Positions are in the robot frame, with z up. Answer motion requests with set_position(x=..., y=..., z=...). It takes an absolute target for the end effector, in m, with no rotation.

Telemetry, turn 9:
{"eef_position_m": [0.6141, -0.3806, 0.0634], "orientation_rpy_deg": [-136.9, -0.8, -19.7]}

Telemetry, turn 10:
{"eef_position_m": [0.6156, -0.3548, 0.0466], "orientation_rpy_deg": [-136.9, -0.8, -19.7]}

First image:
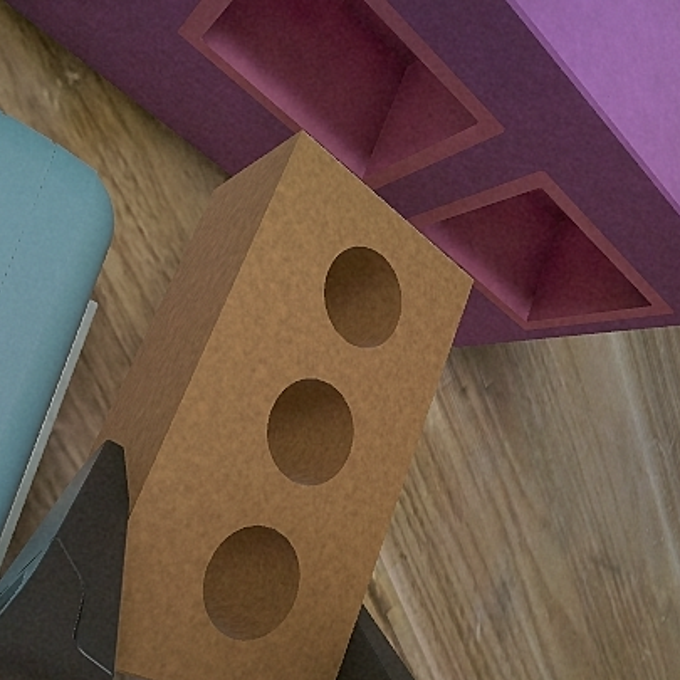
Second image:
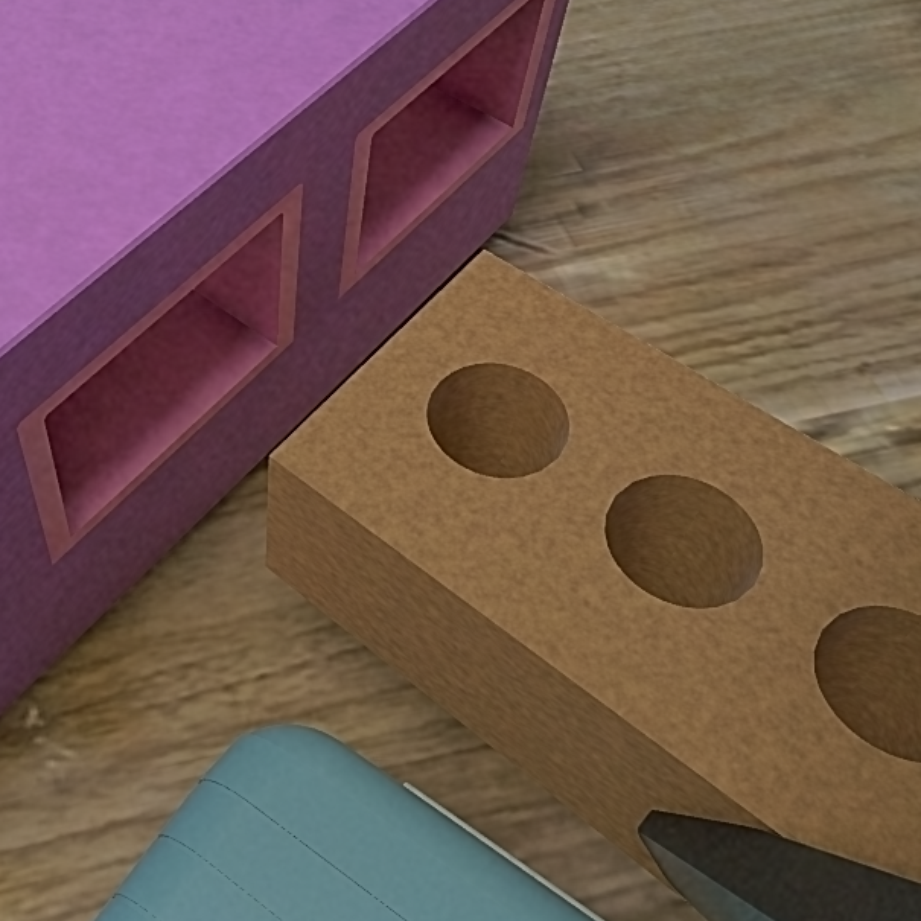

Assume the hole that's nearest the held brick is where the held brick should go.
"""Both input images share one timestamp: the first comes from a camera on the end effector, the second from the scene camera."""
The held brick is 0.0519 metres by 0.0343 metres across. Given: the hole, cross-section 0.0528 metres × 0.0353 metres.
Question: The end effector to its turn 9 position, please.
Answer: set_position(x=0.6141, y=-0.3806, z=0.0634)
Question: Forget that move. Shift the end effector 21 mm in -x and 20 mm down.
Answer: set_position(x=0.5946, y=-0.3548, z=0.0266)
